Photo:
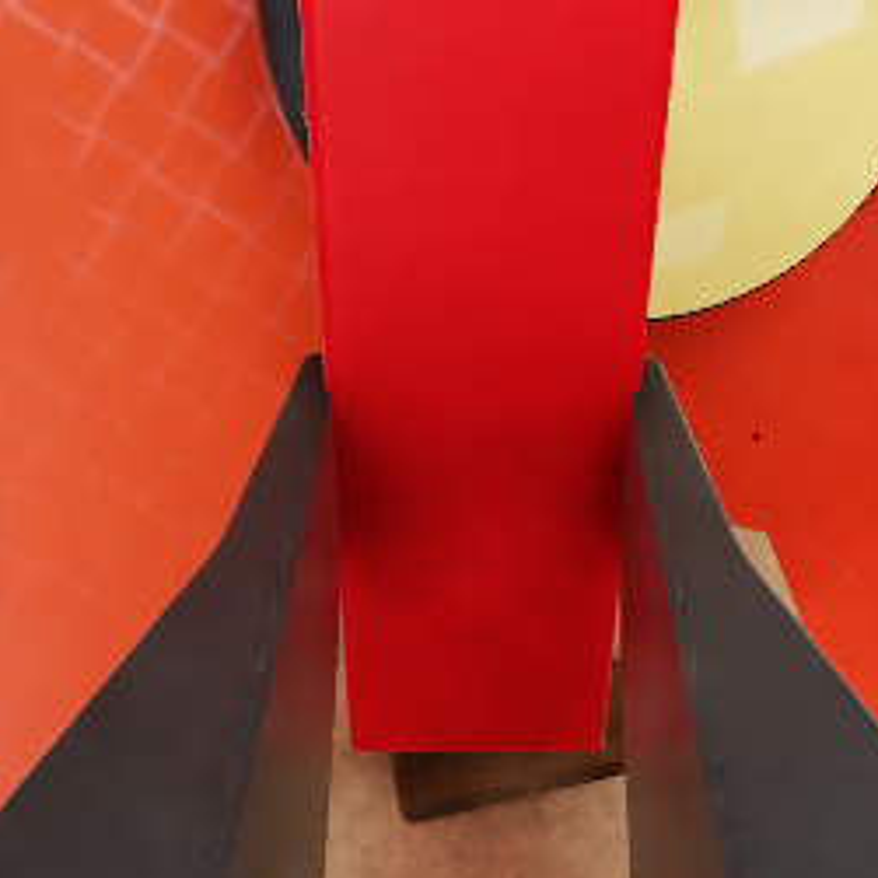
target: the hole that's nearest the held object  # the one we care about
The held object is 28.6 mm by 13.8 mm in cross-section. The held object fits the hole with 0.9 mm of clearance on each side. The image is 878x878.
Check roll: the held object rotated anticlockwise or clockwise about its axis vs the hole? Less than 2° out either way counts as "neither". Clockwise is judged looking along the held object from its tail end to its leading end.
Clockwise

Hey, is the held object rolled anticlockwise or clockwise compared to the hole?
Clockwise

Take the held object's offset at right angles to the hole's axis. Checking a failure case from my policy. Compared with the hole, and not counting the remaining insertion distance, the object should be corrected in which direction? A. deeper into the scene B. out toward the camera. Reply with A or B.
B

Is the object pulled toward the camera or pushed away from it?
pushed

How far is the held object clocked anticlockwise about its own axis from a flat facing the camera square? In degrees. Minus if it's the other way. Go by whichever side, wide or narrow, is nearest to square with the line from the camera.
1.4

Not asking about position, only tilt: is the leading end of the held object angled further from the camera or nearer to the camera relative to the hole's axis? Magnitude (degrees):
9.0° nearer

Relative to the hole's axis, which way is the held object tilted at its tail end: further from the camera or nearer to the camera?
Further

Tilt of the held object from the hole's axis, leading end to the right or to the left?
Left

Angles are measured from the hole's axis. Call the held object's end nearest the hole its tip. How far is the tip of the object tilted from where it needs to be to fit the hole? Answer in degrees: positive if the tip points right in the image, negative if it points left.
-6.7°
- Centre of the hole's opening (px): [517, 739]
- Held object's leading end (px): [476, 710]
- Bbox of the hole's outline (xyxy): [378, 656, 660, 826]
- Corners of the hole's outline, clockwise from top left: [378, 713], [625, 656], [660, 766], [402, 826]
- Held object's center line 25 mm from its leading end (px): [478, 552]
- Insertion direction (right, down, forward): [0.08, 0.56, 0.82]
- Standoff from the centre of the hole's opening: 5.6 mm
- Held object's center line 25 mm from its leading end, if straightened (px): [454, 583]
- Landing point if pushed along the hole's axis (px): [480, 735]
